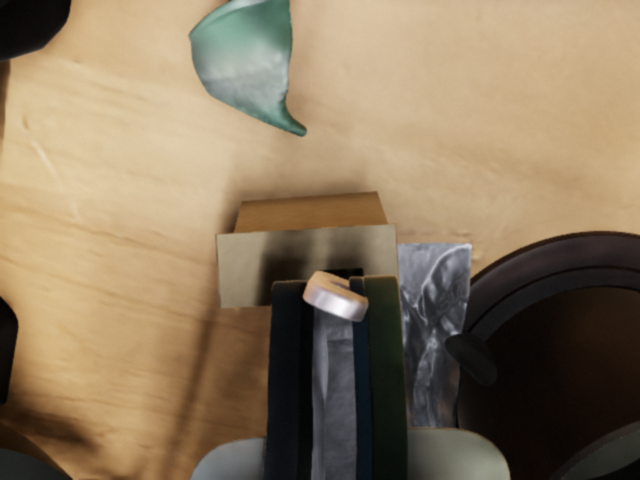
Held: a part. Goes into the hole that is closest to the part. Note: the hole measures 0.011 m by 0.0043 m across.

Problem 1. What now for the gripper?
Roll the part 25° counterclockwise, as seen from its back end. Then guide it straight in.

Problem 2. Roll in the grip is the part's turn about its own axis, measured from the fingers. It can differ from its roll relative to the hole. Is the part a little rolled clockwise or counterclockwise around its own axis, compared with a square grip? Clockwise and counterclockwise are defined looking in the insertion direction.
clockwise
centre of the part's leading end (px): (339, 286)
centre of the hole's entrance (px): (338, 279)
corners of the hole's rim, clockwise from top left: (312, 270), (364, 267), (365, 288), (313, 290)
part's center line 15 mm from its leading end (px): (336, 296)
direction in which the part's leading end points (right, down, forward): [0.05, -0.04, 1.00]
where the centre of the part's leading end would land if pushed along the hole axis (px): (339, 277)
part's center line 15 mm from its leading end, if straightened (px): (338, 294)
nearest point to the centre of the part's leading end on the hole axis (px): (338, 288)
